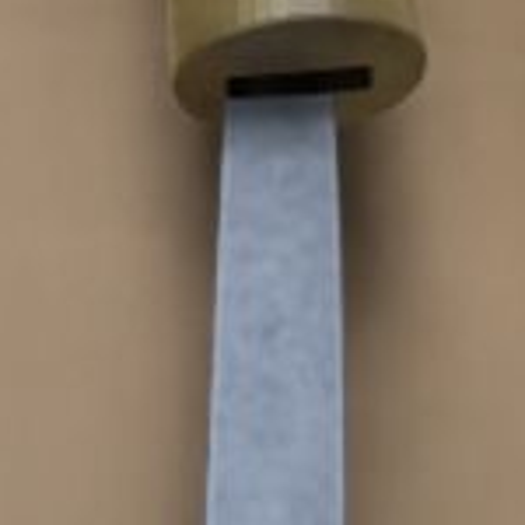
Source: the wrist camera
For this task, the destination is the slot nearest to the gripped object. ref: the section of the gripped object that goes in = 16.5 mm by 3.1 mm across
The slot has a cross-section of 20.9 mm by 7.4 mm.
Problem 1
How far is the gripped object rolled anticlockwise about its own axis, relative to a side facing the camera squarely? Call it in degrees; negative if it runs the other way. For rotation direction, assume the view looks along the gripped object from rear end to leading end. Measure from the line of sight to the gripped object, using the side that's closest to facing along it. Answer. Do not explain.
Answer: 6
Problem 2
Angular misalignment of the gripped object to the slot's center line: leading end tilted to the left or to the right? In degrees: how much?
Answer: right, 5°
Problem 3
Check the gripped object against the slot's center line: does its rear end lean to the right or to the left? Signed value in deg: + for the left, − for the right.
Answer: 5
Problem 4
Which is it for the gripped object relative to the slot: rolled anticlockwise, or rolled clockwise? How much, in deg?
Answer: anticlockwise, 6°
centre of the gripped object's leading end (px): (279, 99)
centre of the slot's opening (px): (301, 83)
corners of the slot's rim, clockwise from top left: (225, 78), (376, 64), (372, 88), (228, 101)
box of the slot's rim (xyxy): [225, 64, 376, 101]
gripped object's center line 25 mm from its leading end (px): (279, 273)
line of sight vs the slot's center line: 64°
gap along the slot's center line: 2.2 mm
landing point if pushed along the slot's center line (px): (278, 85)
